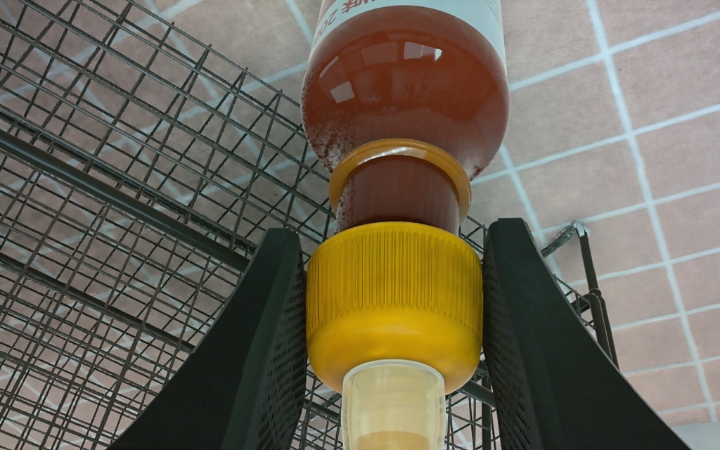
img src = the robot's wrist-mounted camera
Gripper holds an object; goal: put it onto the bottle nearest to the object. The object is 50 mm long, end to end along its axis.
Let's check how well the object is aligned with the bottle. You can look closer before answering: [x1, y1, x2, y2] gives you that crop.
[220, 70, 600, 450]
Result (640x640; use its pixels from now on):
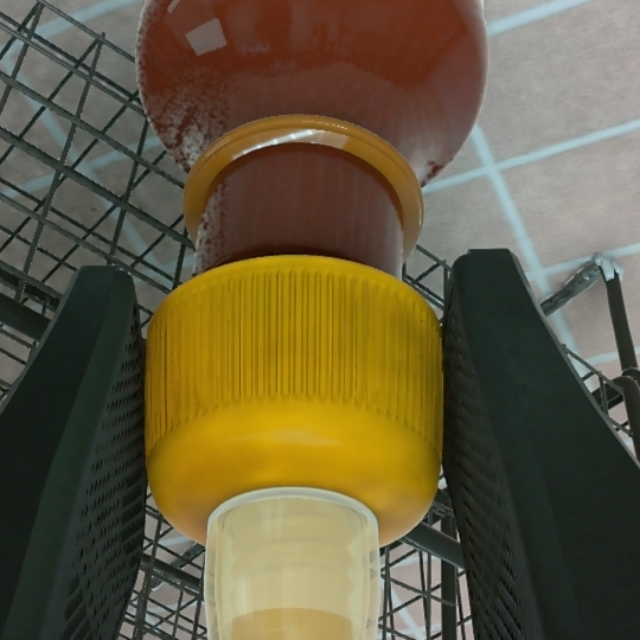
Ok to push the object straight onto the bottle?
Not yet. Swing the object's rear end 4° to the left and 9° nearer to the camera, pivoting on its leading end. Move the object 2.0 mm further from the camera. Then push it straight on.
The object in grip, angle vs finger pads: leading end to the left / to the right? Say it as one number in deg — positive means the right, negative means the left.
0
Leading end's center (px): (293,341)
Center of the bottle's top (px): (292,320)
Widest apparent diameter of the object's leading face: 295 px
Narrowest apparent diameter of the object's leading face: 162 px
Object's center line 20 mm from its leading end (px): (294,507)
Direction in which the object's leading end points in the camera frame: [0.02, -0.80, 0.60]
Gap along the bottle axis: 5.0 mm
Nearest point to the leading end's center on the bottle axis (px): (290,353)
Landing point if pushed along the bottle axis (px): (296,309)
